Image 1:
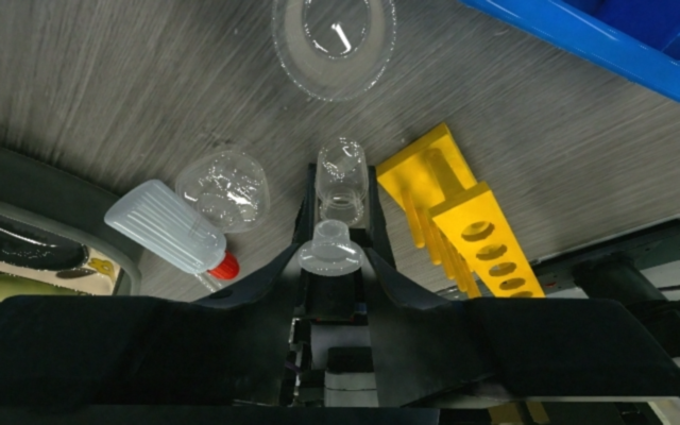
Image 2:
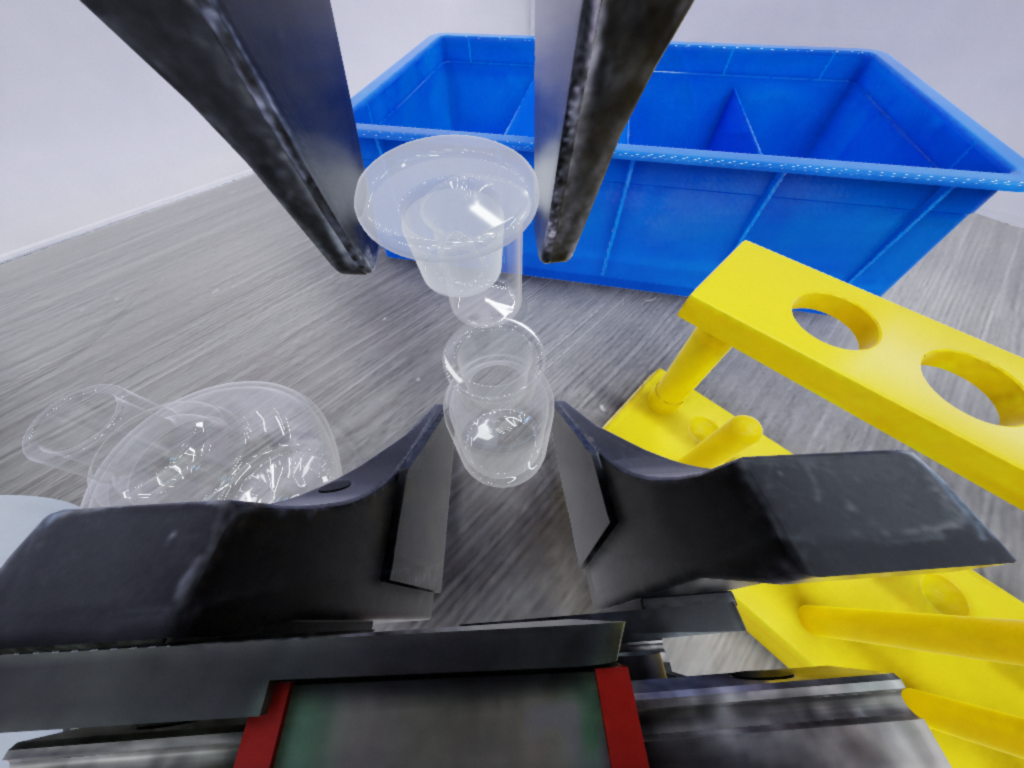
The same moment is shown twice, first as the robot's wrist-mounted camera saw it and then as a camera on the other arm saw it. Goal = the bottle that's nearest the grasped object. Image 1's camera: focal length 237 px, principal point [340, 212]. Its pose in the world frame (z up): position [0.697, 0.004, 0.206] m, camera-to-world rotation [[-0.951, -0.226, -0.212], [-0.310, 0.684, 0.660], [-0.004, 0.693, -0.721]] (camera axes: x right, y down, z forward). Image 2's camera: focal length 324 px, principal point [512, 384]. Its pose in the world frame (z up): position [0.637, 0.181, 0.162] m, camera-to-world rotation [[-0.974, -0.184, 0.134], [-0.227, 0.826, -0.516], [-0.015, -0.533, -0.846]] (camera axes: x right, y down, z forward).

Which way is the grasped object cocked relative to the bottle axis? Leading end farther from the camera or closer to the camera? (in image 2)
farther

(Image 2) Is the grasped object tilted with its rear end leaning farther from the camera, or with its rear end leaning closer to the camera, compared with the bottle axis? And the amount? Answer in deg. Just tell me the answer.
5° closer

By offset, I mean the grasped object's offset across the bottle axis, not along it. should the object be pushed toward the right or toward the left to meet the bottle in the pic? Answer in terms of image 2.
toward the right

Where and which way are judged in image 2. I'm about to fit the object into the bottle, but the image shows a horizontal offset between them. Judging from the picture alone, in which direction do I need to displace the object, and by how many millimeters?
Right, 6 mm.

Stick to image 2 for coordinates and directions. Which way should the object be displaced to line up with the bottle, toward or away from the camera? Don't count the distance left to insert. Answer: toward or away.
toward

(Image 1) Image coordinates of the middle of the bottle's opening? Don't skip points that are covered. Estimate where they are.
[341, 213]

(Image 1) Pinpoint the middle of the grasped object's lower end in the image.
[331, 229]

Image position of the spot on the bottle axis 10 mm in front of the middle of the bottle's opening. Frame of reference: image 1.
[341, 222]

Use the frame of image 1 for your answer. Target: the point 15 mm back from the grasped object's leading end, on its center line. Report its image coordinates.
[331, 250]

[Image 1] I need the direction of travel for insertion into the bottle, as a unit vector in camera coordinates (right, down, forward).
[0.00, -0.69, 0.72]

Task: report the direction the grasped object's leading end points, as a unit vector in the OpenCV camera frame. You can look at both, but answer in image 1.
[0.00, -0.76, 0.66]

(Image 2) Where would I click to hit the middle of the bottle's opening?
[493, 353]

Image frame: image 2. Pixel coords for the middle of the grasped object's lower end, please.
[461, 266]

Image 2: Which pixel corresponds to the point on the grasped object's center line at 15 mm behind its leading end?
[452, 215]

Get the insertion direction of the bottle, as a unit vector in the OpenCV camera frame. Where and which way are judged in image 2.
[0.02, 0.53, 0.85]

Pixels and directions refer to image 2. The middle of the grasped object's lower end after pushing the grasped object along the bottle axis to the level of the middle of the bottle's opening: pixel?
[473, 331]

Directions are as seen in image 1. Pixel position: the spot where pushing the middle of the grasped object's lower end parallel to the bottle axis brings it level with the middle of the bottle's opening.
[332, 202]
